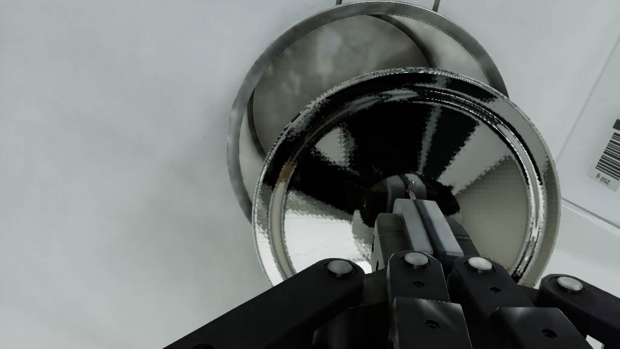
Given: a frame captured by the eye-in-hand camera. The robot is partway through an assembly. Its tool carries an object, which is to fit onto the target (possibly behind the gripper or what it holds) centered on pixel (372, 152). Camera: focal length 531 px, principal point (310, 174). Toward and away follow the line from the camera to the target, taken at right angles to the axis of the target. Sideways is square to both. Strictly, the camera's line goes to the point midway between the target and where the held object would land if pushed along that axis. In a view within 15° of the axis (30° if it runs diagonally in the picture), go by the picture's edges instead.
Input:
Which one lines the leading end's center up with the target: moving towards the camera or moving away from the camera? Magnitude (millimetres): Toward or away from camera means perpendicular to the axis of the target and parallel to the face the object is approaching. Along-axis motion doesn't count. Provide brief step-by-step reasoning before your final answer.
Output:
Leading end at (404, 222), target at (372, 152)
Gap along the axis ≈ 10.5 mm
Pushed straight on, it lands at (397, 209)
Its miss has a component of 62.3 px away from the camera
Scale that way ≈ 2.69 px/mm
Offset = 62.3 / 2.69 = 23.2 mm
=> Towards, 23.2 mm
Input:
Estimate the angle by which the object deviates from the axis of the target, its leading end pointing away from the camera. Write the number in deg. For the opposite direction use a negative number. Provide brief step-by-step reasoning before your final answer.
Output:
If it were straight, the object would be seen about 28° from end-on
It's seen about 24° from end-on
Its tail end leans 28 - 24 = 4° towards the camera, so its leading end points away from the camera
=> 4
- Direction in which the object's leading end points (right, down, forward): [0.01, -0.29, 0.96]
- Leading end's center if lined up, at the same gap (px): (378, 162)
